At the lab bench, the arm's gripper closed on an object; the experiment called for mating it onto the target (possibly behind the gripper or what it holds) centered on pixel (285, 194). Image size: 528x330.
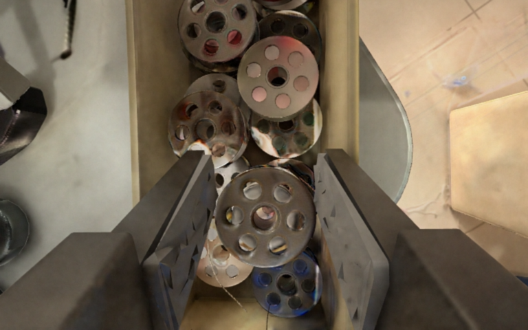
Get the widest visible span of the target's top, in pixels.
73
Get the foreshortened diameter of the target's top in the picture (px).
72
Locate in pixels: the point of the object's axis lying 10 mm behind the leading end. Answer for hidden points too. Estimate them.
x=265, y=217
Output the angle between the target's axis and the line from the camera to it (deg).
8
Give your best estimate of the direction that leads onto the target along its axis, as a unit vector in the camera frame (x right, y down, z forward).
[0.08, -0.02, 1.00]
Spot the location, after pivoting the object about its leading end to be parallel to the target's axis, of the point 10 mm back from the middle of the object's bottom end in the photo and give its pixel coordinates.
x=263, y=216
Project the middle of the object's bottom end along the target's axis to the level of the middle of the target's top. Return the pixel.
x=269, y=199
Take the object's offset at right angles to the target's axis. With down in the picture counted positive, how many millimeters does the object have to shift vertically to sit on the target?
-1.9 mm
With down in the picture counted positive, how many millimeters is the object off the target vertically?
1.9 mm
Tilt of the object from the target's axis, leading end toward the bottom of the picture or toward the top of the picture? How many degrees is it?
2° up
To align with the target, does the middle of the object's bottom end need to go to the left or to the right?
right
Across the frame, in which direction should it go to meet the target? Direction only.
right
